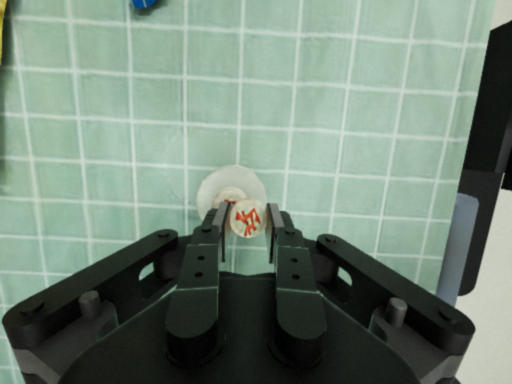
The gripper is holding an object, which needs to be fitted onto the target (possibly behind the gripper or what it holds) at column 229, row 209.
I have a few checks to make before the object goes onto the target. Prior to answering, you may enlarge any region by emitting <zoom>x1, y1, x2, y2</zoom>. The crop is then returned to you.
<zoom>190, 110, 330, 250</zoom>
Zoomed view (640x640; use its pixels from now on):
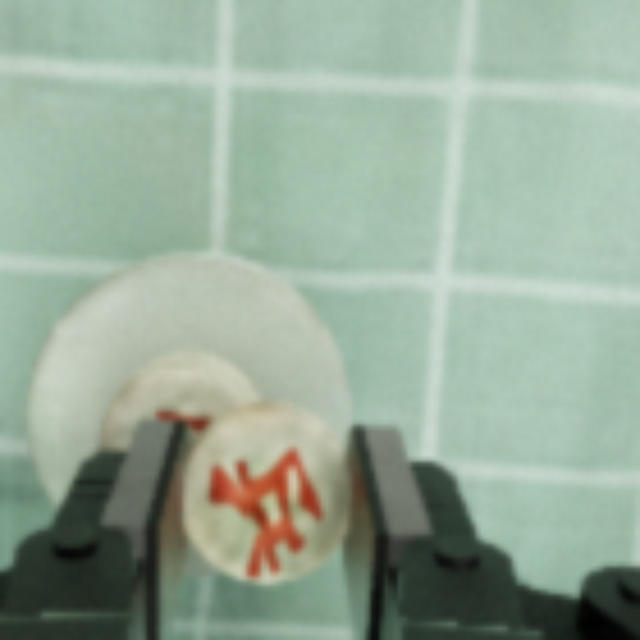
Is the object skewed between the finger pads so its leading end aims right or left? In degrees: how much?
0°
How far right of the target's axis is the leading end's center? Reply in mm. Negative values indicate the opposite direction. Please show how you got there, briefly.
Leading end at (267, 481), target at (180, 452)
Gap along the axis ≈ 2.6 mm
Pushed straight on, it lands at (267, 477)
Its miss has a component of 90.9 px right
Scale that way ≈ 6.66 px/mm
Offset = 90.9 / 6.66 = 13.6 mm
Answer: 13.6
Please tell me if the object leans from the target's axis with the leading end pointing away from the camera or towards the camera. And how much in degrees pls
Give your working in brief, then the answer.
Leading end at (267, 481)
10 mm back along its center line: (266, 500)
If it were straight, that would be at (265, 502)
The difference has a component of 2.5 px towards the camera
At about 6.89 px/mm, that's 2.5 / 6.89 = 0.4 mm
Its rear end leans asin(0.4 / 10) = 2° that way, so its leading end points away from the camera
Answer: 2° away
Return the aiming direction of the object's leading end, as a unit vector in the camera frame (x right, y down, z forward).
[-0.03, -0.16, 0.99]
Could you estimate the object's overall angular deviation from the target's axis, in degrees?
2
